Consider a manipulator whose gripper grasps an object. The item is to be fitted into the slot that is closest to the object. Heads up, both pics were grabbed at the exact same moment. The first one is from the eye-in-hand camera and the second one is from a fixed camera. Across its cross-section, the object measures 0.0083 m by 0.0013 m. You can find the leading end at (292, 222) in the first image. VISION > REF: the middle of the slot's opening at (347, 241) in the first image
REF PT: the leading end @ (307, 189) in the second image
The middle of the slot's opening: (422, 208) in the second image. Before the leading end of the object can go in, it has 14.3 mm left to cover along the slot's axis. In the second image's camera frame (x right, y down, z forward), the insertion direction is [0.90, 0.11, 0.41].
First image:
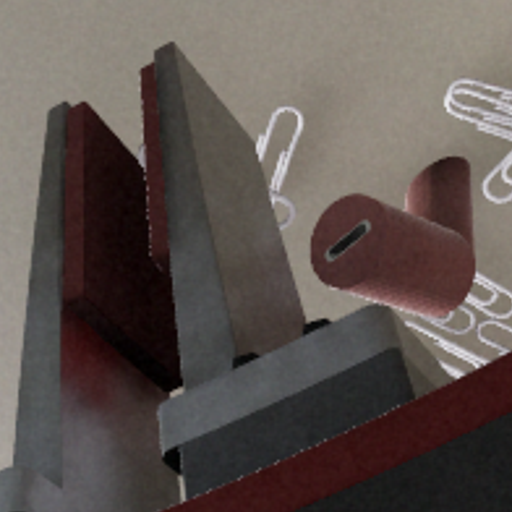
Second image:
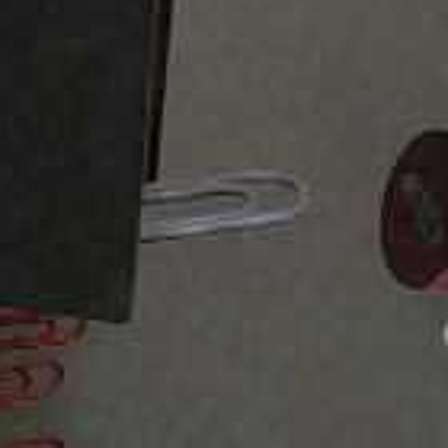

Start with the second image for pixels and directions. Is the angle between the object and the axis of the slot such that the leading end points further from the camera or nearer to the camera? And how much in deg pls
nearer, 3°

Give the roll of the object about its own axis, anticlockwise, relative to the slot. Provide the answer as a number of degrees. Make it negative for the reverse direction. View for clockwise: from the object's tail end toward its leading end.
2

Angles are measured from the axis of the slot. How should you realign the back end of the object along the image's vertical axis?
Tilt it up

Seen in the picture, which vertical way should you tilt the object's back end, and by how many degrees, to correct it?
Up, 17°

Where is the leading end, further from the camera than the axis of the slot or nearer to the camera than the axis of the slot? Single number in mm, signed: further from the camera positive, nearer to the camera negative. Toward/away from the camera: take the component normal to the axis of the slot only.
0

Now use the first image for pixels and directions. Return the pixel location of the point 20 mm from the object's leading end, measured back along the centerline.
(192, 174)

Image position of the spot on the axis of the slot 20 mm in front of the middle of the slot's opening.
(270, 211)

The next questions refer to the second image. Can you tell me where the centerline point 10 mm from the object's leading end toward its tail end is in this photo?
(217, 203)

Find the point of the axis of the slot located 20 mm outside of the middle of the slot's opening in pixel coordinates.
(257, 180)

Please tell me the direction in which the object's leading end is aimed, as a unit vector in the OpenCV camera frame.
[0.93, -0.17, 0.32]

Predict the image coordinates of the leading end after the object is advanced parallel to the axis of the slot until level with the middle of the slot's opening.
(423, 209)

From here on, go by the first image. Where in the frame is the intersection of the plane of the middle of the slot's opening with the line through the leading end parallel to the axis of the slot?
(346, 242)

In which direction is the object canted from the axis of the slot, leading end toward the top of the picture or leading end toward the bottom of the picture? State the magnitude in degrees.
down, 4°
